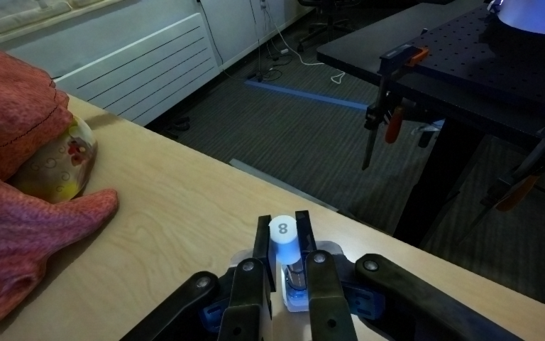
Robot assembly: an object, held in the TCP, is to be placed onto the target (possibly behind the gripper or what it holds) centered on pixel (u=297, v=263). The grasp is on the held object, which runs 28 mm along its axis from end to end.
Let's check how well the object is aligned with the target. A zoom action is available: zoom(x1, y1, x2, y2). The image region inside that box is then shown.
zoom(240, 200, 340, 300)
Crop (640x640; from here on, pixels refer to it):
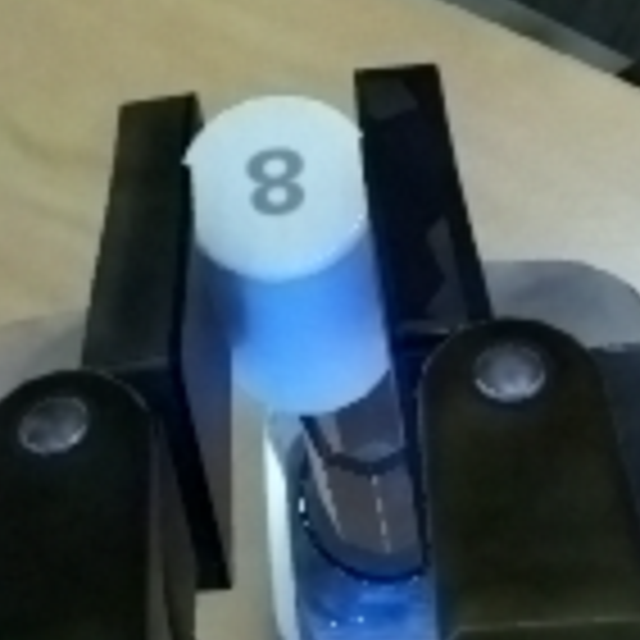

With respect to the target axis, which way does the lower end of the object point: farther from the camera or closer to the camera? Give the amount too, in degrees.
0°

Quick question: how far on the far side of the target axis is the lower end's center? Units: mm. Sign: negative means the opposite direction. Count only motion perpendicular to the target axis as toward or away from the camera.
+5

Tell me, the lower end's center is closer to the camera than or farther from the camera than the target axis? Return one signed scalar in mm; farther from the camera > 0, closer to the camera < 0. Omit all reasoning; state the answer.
+5
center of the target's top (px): [366, 407]
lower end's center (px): [308, 321]
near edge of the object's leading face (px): [327, 413]
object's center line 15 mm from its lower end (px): [292, 250]
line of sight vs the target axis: 21°
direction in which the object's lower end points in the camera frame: [0.14, 0.67, 0.73]
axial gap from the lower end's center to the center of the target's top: 12 mm
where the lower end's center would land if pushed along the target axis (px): [320, 369]
